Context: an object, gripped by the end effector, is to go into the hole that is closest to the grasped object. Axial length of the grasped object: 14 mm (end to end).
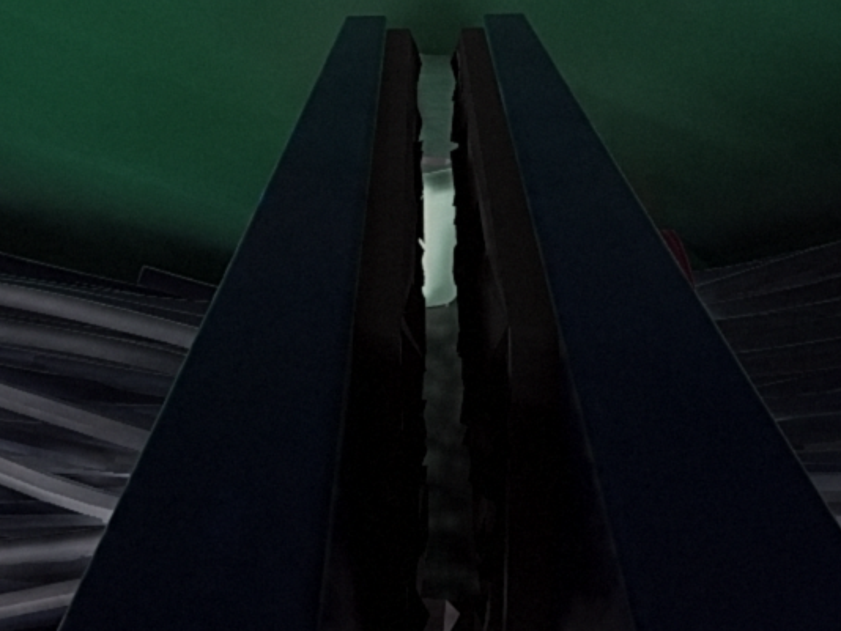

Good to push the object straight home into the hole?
Not yet. Swing the object's tail end 3.2 degrees right, pivoting on its leading end. Shift the object 0.7 mm left and 2.0 mm away from the camera. Then push it straight in.

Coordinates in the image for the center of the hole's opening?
[428, 300]

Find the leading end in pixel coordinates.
[435, 309]

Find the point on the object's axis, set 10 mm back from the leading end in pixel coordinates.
[436, 213]

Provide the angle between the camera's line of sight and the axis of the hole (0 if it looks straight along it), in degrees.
62.4 degrees

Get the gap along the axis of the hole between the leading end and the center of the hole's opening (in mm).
0.1 mm

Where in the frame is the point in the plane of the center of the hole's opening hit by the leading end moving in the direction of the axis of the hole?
[435, 310]

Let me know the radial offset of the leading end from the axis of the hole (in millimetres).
2.1 mm

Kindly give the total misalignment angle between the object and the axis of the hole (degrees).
3.2 degrees
